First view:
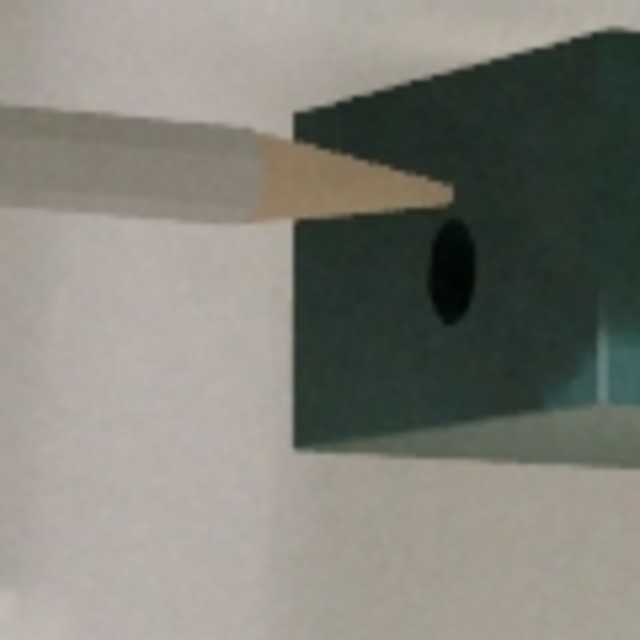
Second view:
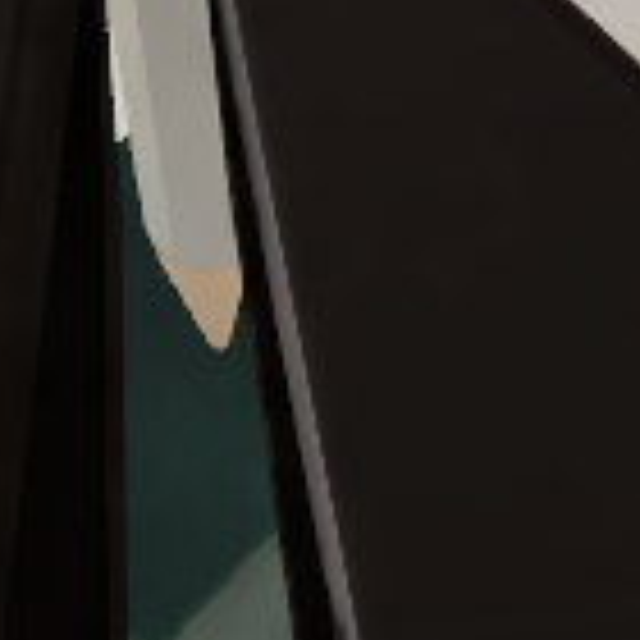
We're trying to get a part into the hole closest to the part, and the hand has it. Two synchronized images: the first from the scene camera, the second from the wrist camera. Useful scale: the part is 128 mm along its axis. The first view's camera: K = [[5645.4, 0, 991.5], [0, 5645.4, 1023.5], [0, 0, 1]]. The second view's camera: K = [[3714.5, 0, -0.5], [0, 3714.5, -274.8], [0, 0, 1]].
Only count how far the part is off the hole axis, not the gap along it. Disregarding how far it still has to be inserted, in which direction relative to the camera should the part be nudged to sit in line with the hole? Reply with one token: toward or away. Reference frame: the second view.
away
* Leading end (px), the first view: (448, 195)
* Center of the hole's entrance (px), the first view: (452, 271)
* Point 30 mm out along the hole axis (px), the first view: (14, 239)
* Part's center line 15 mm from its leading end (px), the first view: (230, 175)
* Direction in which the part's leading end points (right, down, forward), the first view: [0.85, 0.00, 0.52]
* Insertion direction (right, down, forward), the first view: [0.85, -0.01, 0.53]
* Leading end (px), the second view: (219, 339)
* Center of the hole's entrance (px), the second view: (219, 260)
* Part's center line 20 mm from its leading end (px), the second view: (195, 170)
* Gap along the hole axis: 2.5 mm
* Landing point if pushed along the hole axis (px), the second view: (222, 359)
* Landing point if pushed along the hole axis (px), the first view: (484, 198)
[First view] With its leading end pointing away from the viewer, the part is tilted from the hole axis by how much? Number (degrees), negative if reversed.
-1
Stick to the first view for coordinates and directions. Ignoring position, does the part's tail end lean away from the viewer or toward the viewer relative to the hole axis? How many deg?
1° away
